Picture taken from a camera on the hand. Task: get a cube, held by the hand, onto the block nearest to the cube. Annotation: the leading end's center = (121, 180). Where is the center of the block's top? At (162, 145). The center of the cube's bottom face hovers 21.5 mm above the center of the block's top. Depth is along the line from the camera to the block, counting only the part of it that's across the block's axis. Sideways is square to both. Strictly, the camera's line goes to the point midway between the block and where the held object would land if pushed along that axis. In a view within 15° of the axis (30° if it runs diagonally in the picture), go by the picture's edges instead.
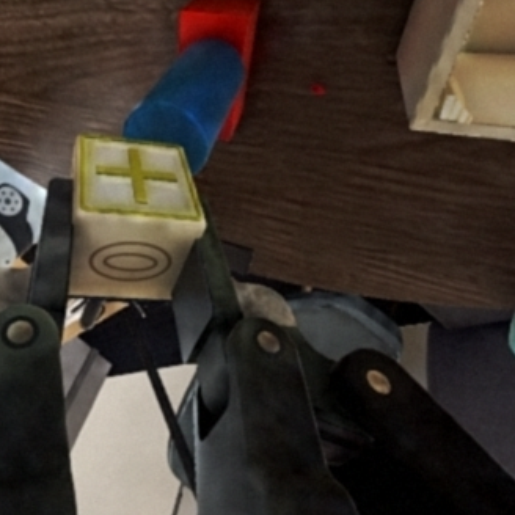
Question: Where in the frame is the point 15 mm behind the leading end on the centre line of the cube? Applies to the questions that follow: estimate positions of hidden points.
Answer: (123, 216)

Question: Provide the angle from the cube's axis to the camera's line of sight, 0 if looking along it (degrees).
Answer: 39

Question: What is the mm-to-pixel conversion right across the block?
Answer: 3.1

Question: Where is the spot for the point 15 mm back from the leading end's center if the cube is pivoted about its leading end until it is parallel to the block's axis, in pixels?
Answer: (97, 213)

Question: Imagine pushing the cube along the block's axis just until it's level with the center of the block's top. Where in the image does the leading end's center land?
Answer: (148, 142)

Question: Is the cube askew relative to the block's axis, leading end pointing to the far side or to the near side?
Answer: Far side

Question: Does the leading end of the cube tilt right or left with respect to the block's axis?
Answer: Left

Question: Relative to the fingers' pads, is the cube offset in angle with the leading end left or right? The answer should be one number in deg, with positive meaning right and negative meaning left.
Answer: 0

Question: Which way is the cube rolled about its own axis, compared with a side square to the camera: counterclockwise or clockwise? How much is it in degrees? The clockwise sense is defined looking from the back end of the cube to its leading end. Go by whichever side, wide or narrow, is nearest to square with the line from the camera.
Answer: 14° clockwise
